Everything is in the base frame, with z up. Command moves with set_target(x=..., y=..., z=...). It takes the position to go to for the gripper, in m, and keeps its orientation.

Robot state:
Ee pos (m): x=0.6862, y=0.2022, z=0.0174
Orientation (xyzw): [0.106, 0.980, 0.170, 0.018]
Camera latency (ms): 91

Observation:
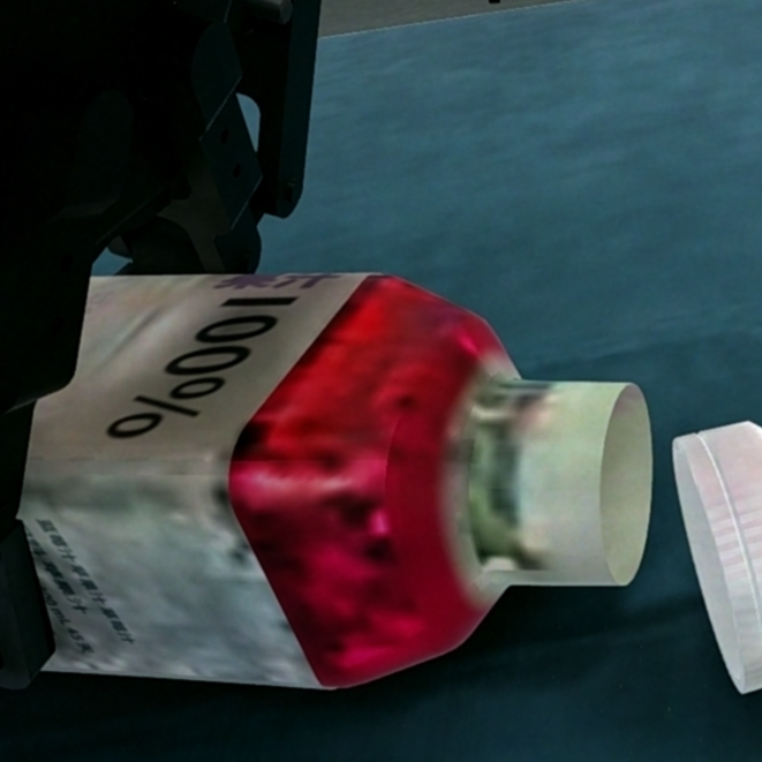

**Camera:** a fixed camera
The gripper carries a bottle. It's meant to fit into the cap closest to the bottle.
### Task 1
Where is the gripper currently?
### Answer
x=0.6862, y=0.2022, z=0.0174
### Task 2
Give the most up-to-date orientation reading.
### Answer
[0.106, 0.980, 0.170, 0.018]
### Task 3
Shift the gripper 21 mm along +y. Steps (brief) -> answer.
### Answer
Now at x=0.6862, y=0.2022, z=0.0174
Move by x=0.0000, y=0.0210, z=0.0000
x: 0.6862 + 0.0000 = 0.6862
y: 0.2022 + 0.0210 = 0.2232
z: 0.0174 + 0.0000 = 0.0174
Answer: set_target(x=0.6862, y=0.2232, z=0.0174)
